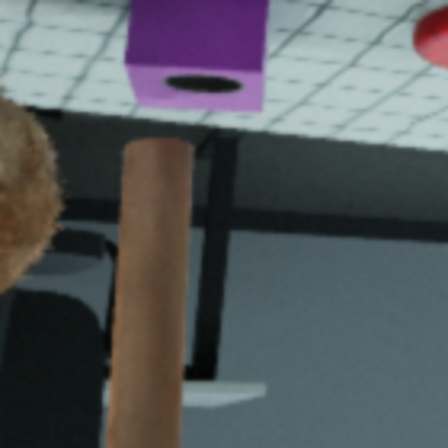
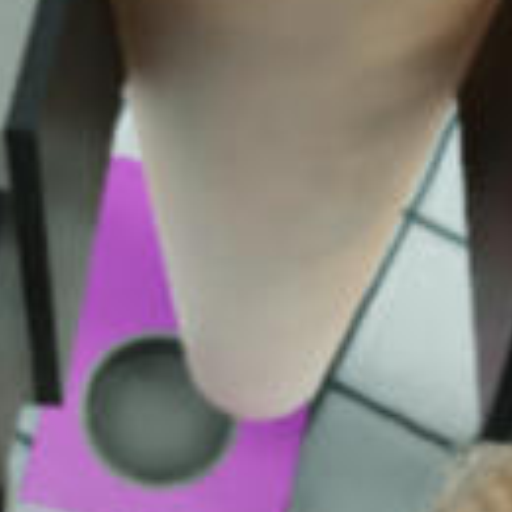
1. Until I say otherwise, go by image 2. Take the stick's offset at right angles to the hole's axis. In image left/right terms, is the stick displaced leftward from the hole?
No
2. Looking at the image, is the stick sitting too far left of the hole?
No
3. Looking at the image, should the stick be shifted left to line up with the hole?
Yes
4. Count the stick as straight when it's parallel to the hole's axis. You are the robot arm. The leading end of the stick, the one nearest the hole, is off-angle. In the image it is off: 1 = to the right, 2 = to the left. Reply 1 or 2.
1
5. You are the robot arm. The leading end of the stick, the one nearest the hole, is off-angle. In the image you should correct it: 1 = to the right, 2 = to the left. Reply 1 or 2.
2
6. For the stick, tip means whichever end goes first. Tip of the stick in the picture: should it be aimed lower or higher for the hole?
lower
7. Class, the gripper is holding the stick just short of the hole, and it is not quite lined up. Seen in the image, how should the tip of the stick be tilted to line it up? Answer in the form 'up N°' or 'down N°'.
down 4°
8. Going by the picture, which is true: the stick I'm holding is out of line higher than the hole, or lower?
higher
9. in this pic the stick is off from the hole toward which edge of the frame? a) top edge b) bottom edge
a
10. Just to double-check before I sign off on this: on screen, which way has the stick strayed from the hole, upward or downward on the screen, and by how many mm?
Upward, 7 mm
